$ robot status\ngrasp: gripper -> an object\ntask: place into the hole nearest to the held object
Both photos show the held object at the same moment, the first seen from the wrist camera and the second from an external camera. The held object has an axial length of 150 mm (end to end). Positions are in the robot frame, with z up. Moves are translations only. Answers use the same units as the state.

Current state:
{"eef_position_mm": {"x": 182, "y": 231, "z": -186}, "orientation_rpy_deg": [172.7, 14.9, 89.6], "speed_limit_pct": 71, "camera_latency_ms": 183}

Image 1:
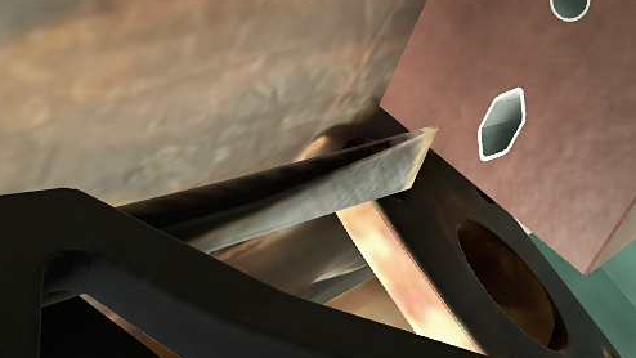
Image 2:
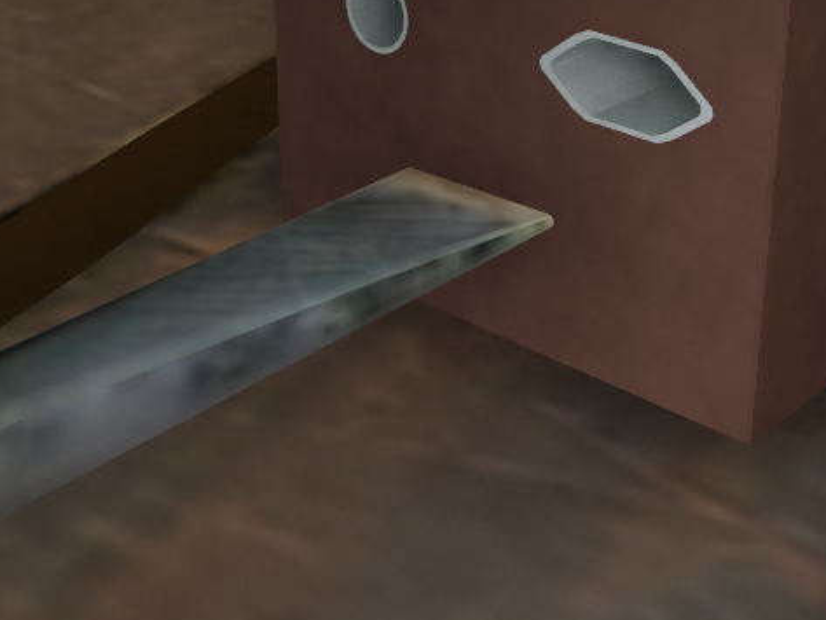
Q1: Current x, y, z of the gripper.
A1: {"x": 182, "y": 231, "z": -186}
